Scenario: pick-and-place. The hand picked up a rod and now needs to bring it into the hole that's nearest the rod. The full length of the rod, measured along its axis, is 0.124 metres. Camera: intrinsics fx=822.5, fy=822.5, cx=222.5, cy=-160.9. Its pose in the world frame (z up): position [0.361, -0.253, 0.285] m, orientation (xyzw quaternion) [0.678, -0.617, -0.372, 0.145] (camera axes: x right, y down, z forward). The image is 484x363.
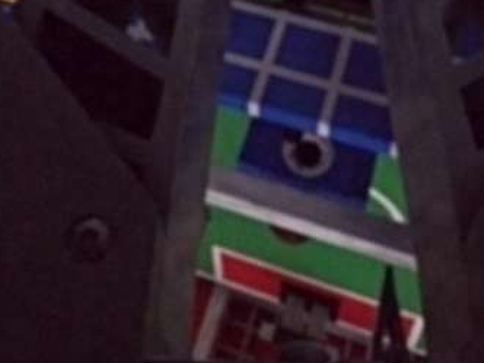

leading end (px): (292, 139)
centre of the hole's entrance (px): (308, 151)
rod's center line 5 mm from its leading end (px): (292, 127)
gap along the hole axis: 9.3 mm
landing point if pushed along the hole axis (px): (291, 158)
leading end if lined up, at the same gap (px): (309, 132)
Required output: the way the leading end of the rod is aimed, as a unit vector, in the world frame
[-1.00, -0.02, 0.03]
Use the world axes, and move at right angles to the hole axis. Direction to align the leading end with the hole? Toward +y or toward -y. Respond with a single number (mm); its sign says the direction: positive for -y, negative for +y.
+3.3
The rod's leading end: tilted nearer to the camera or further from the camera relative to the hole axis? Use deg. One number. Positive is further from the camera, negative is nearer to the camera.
-1
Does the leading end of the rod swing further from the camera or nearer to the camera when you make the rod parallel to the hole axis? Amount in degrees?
further, 1°
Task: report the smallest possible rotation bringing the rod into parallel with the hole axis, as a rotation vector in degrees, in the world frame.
[0, -1, -1]
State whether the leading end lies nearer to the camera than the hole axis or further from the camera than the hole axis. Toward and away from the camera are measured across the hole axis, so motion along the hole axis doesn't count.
nearer
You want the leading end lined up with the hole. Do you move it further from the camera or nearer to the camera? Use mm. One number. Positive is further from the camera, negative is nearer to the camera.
+2.0
